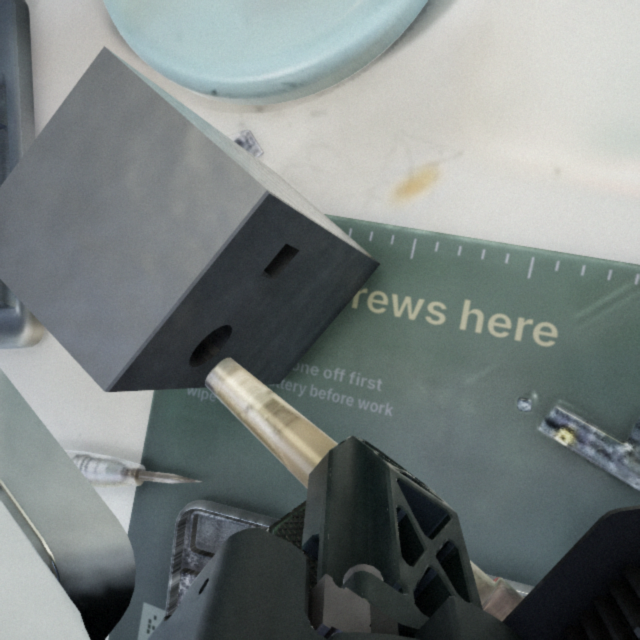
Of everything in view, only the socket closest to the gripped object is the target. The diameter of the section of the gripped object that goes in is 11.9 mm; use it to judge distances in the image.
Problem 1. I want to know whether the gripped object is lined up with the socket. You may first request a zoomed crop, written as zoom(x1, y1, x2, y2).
zoom(120, 260, 370, 510)
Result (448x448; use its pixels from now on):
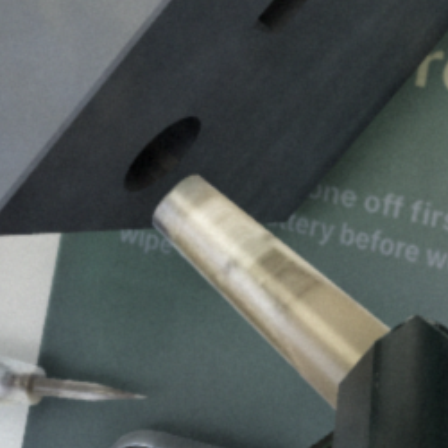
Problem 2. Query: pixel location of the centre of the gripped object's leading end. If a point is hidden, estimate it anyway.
(174, 199)
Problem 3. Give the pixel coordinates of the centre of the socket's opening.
(162, 154)
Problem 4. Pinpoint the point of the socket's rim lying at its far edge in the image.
(174, 166)
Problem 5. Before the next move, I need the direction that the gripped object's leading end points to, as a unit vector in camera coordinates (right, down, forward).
[-0.74, -0.63, 0.23]
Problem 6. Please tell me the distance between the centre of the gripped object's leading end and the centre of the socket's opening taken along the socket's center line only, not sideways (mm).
7.5 mm
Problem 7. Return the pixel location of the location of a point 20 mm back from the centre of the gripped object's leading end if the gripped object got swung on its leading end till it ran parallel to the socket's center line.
(277, 302)
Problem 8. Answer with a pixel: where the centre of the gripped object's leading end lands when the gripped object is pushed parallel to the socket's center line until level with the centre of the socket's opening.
(137, 161)
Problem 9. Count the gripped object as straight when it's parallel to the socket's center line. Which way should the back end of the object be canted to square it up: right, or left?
It should be canted left.
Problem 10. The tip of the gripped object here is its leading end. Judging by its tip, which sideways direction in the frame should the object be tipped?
Right
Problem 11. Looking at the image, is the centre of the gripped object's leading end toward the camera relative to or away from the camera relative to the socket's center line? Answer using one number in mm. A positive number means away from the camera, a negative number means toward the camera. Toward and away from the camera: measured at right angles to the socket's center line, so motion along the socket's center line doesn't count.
-4.9
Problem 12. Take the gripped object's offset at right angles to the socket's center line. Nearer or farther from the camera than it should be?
nearer
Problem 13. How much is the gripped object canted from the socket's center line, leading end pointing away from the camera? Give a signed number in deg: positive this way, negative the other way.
-2
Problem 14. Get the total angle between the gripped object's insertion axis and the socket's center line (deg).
3 deg
